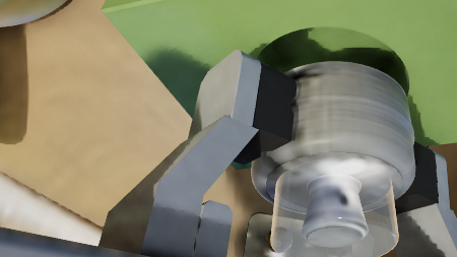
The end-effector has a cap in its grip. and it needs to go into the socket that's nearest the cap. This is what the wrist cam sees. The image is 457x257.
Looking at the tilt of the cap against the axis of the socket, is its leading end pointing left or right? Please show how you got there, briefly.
Leading end at (333, 108)
30 mm back along its center line: (335, 214)
If it were straight, that would be at (325, 210)
The difference has a component of 10.5 px right
At about 4.37 px/mm, that's 10.5 / 4.37 = 2.4 mm
Its rear end leans asin(2.4 / 30) = 5° that way, so its leading end points left
Answer: left
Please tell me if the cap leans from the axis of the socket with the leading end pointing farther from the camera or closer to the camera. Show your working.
If it were straight, the cap would be seen about 51° from end-on
It's seen about 54° from end-on
Its rear end leans 54 - 51 = 3° farther from the camera, so its leading end points closer to the camera
Answer: closer
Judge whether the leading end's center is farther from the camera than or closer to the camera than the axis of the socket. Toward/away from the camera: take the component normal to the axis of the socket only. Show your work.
Leading end at (333, 108), socket at (330, 86)
Gap along the axis ≈ 4.6 mm
Pushed straight in, it lands at (333, 95)
Its miss has a component of 8.2 px farther from the camera
Scale that way ≈ 2.44 px/mm
Offset = 8.2 / 2.44 = 3.4 mm
Answer: farther
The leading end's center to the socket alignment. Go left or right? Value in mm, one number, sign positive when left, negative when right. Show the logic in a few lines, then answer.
Leading end at (333, 108), socket at (330, 86)
Gap along the axis ≈ 4.6 mm
Pushed straight in, it lands at (333, 95)
Its miss has a component of 3.9 px right
Scale that way ≈ 3.71 px/mm
Offset = 3.9 / 3.71 = 1.1 mm
Answer: 1.1
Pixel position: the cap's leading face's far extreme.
(329, 147)
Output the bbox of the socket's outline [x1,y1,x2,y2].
[252, 26, 409, 133]
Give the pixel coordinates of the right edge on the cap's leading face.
(406, 109)
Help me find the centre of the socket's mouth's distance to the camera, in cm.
12.9 cm
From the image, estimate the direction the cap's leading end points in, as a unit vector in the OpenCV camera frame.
[-0.04, -0.82, 0.58]
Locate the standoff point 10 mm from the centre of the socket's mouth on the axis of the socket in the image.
(328, 116)
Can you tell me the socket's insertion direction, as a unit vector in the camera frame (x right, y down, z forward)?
[0.03, -0.78, 0.63]
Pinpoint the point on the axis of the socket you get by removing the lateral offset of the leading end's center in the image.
(329, 100)
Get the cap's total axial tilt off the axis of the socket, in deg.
6
